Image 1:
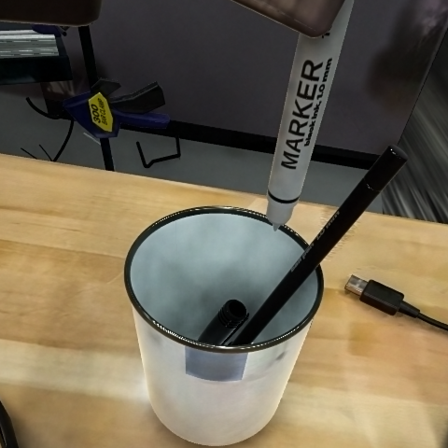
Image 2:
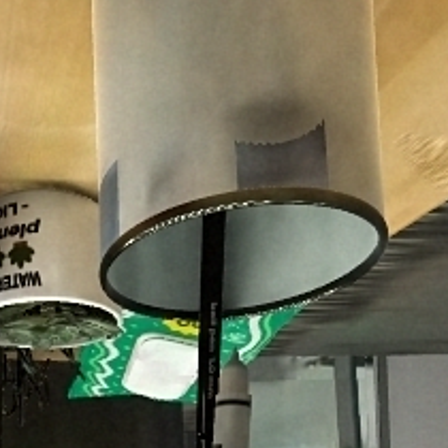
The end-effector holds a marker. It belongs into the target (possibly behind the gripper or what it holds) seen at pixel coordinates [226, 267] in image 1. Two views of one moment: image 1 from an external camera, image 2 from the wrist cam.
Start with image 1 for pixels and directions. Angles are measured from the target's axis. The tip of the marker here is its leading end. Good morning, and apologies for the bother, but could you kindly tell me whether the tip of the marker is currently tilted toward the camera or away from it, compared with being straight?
Away
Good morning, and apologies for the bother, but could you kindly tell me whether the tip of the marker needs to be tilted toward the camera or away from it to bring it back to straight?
Toward
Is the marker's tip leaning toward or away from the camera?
It's leaning away from the camera.
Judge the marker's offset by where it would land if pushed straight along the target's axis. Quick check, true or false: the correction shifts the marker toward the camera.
True
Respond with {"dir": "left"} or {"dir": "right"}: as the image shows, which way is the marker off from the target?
{"dir": "right"}
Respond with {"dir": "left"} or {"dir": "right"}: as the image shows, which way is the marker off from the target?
{"dir": "right"}
